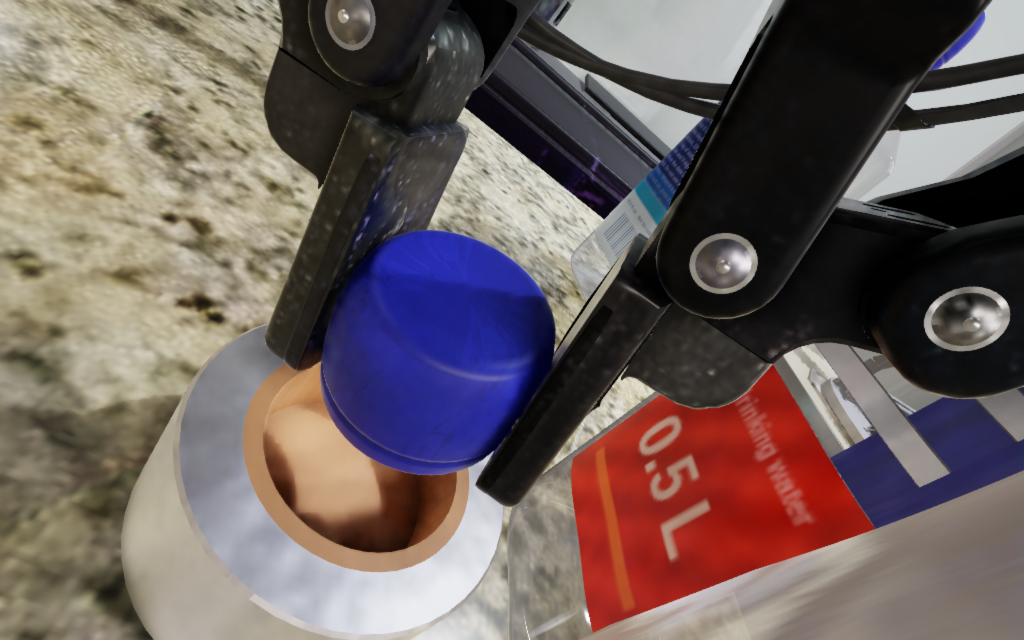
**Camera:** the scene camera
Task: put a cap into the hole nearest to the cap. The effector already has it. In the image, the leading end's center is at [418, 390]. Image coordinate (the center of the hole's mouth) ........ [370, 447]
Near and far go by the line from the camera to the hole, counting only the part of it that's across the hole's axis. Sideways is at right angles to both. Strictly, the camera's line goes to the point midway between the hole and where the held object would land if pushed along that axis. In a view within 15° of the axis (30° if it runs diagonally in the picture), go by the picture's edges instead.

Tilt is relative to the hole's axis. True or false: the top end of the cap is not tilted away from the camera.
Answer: True
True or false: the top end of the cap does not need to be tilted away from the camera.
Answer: False
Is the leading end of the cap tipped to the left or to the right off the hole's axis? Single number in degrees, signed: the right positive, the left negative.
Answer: +10
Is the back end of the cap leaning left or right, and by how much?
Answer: Left, 10°
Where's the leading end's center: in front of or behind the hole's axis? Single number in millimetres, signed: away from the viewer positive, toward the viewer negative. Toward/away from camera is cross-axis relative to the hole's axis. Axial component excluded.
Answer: +2
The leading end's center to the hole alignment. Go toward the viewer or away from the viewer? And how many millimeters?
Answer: 2 mm toward
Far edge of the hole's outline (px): [419, 395]
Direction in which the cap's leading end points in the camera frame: [-0.41, 0.65, 0.64]
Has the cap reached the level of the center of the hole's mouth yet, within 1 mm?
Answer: No
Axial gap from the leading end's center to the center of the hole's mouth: 15 mm
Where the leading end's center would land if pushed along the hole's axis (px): [373, 438]
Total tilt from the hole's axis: 15 degrees
